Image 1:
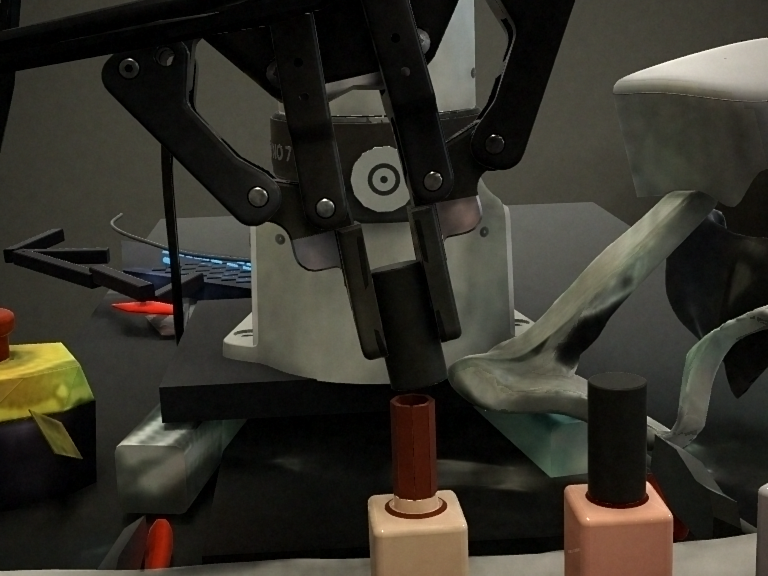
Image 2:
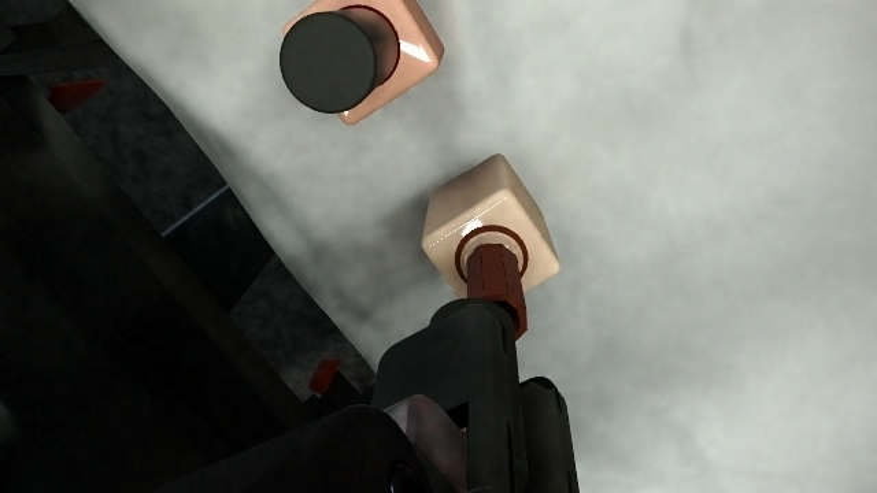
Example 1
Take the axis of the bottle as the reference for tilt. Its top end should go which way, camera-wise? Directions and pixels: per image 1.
Toward the camera.
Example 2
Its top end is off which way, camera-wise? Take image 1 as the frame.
Away from the camera.
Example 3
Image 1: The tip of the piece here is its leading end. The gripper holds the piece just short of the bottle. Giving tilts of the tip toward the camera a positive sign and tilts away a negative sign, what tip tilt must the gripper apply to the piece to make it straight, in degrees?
-6°
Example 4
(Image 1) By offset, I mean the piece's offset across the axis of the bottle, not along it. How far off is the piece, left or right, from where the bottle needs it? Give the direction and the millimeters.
2.4 mm right
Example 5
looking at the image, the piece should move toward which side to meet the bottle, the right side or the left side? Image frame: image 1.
the left side
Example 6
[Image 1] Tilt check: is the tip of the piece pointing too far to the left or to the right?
right
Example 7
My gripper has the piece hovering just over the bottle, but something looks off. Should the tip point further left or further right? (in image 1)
Further left.
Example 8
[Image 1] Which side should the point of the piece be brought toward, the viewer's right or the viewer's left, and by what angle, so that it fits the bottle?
The viewer's left, 11°
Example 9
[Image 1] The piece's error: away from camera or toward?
Away from the camera.
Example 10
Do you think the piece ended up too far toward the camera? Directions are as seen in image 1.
No
